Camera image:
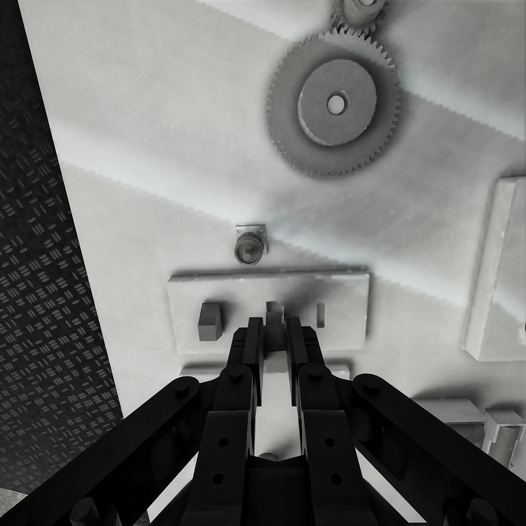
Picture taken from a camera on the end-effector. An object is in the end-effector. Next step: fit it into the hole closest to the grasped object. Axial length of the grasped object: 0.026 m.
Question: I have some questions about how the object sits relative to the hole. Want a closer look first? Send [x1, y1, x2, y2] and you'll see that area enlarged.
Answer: [230, 280, 330, 380]
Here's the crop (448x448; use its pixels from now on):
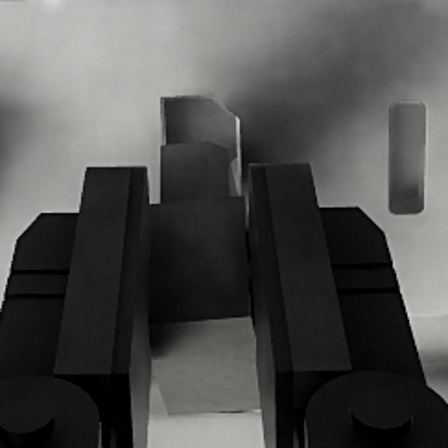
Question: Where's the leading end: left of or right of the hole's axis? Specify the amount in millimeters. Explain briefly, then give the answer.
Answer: Leading end at x=202, y=181, hole at x=201, y=159
Gap along the axis ≈ 6.2 mm
Pushed straight in, it lands at x=201, y=158
Its miss has a component of 0.3 px left
Scale that way ≈ 7.56 px/mm
Offset = 0.3 / 7.56 = 0.0 mm
So: 0.0 mm
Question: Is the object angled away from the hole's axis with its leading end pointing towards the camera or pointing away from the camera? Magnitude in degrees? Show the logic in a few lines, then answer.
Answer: Leading end at x=202, y=181
20 mm back along its center line: x=206, y=322
If it were straight, that would be at x=205, y=269
The difference has a component of 62.1 px away from the camera
At about 7.45 px/mm, that's 62.1 / 7.45 = 8.3 mm
Its rear end leans asin(8.3 / 20) = 25° that way, so its leading end points towards the camera
So: towards, 25 degrees
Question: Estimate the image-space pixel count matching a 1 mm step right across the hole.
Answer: 7.6
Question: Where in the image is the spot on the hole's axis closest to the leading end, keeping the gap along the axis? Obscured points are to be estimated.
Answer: x=202, y=183
